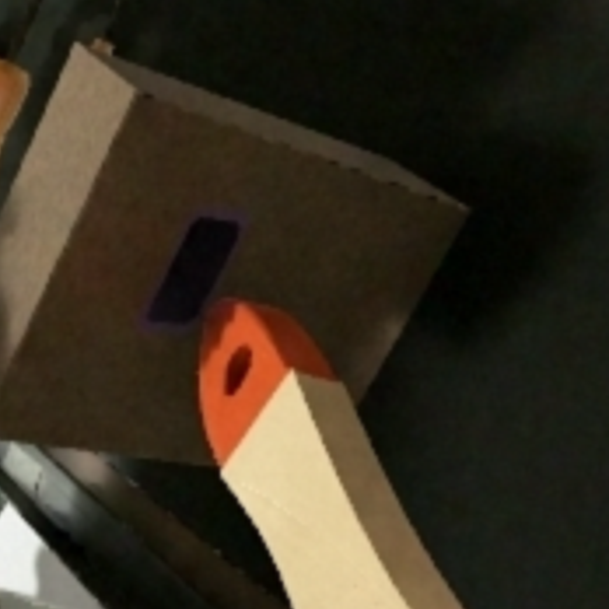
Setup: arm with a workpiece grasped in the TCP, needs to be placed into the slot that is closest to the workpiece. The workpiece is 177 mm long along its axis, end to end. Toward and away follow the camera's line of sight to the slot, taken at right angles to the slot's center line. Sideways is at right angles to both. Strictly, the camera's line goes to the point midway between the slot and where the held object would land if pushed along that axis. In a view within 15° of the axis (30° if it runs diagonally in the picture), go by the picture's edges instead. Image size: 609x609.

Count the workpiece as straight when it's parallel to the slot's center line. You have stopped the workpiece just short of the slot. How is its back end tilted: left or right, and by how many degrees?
Left, 11°
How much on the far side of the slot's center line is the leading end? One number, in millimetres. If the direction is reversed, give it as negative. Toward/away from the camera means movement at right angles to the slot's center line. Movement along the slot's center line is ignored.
2
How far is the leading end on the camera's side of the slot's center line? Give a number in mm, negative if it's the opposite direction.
-2
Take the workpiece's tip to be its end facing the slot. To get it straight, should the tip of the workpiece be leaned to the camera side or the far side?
Lean it 12° to the camera side.
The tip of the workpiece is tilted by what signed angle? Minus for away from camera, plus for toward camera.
-12°
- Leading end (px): (227, 311)
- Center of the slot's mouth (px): (194, 272)
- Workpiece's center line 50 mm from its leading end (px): (312, 499)
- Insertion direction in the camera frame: [-0.38, -0.42, 0.82]
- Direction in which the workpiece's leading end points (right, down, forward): [-0.11, -0.41, 0.91]
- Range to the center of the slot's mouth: 18.9 cm
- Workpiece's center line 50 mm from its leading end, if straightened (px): (401, 494)
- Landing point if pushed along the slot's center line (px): (198, 281)
